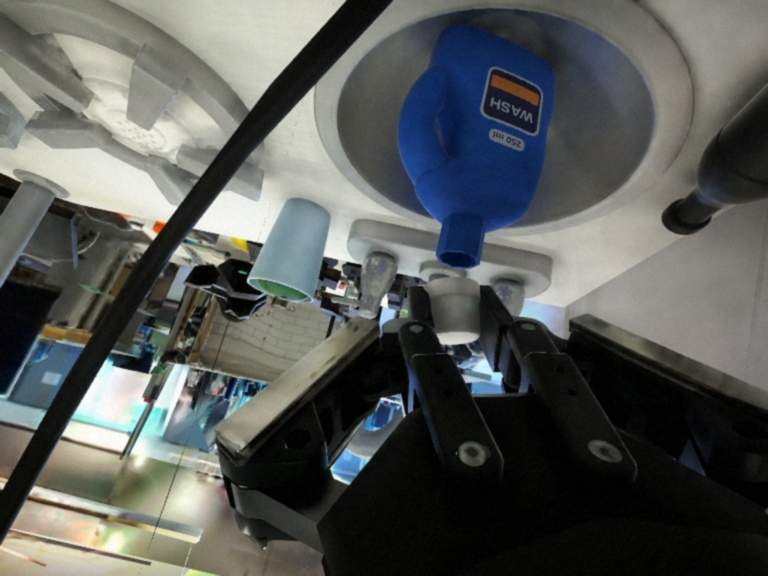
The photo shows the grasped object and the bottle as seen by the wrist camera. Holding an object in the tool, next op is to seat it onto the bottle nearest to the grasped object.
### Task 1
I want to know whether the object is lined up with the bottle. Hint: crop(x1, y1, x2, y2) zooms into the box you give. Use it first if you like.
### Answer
crop(380, 220, 540, 380)
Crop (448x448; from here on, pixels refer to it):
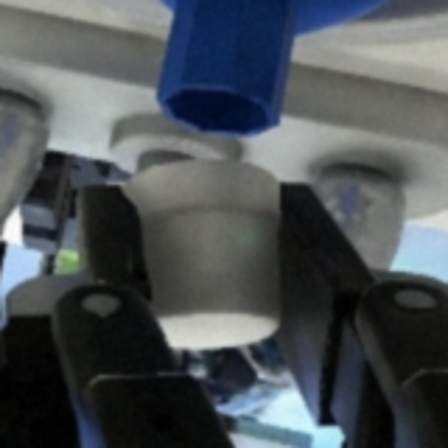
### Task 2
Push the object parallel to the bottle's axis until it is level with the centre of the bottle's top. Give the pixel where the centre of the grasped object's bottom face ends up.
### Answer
[212, 110]
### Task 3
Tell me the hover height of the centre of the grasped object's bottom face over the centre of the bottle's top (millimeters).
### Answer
14.2
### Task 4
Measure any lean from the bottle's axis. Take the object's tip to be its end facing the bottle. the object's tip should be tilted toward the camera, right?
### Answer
yes
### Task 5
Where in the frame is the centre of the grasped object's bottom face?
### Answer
[197, 191]
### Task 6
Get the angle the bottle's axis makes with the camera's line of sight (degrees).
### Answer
66
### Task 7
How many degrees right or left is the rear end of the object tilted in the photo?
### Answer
14° right.
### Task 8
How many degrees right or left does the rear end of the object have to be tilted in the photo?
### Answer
14° left.
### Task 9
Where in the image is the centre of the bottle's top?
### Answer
[216, 112]
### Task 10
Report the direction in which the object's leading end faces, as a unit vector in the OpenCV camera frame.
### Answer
[0.00, -0.92, 0.39]
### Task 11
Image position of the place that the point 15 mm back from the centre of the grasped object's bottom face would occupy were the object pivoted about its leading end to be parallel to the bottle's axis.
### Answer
[180, 281]
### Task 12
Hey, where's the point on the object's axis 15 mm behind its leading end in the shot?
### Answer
[204, 281]
